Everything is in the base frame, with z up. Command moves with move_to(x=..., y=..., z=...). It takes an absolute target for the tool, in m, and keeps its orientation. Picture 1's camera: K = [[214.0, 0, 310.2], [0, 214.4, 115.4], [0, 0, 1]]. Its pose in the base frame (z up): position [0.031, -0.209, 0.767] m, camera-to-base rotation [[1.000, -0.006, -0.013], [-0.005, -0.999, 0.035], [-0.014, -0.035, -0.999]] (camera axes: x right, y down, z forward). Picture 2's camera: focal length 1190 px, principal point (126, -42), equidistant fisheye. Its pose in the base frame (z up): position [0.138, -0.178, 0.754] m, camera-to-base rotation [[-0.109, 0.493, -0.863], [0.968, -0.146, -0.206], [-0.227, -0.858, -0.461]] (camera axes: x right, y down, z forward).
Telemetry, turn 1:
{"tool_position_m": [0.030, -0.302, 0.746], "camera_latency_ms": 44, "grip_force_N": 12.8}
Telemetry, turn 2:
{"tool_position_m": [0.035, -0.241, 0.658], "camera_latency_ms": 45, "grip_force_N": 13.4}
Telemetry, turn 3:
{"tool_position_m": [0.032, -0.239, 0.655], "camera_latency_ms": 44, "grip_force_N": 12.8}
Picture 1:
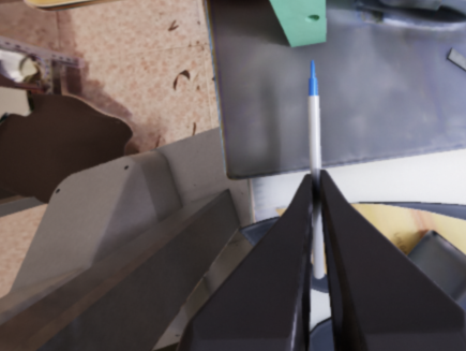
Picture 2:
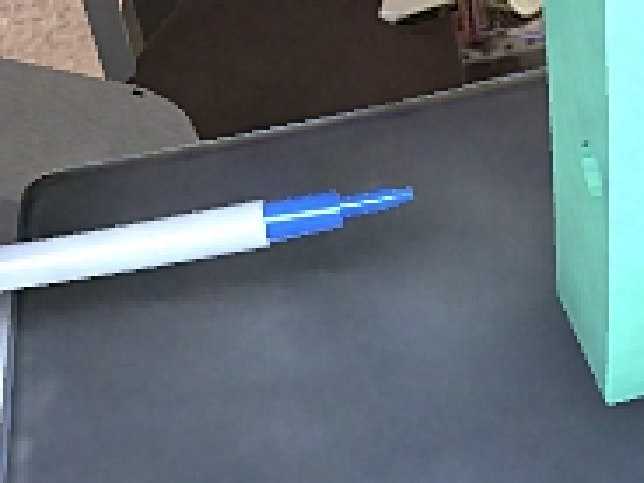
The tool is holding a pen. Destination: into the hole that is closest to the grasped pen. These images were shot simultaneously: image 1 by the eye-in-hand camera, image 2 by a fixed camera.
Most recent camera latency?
44 ms
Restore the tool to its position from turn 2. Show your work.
Now at [0.032, -0.239, 0.655]
Move by [0.003, -0.002, 0.003]
x: 0.032 + 0.003 = 0.035
y: -0.239 - 0.002 = -0.241
z: 0.655 + 0.003 = 0.658
Final answer: move_to(x=0.035, y=-0.241, z=0.658)
